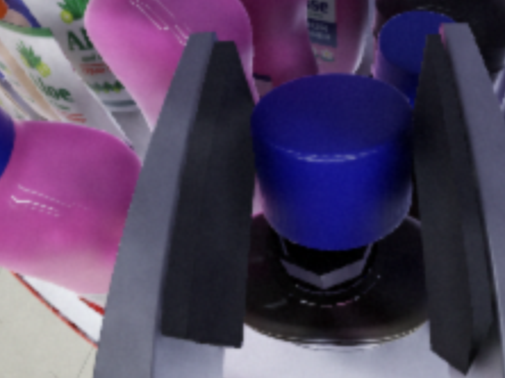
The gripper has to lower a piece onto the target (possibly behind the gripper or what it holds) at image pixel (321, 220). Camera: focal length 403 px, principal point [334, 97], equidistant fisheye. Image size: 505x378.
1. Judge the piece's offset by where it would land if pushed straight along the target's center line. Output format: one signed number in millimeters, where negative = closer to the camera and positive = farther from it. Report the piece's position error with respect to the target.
2
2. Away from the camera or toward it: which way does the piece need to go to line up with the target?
toward
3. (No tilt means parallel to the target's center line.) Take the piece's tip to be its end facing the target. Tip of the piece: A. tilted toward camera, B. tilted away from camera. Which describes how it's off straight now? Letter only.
A
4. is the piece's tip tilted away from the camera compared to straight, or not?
no
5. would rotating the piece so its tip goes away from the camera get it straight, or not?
yes
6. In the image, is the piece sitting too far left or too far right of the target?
Right
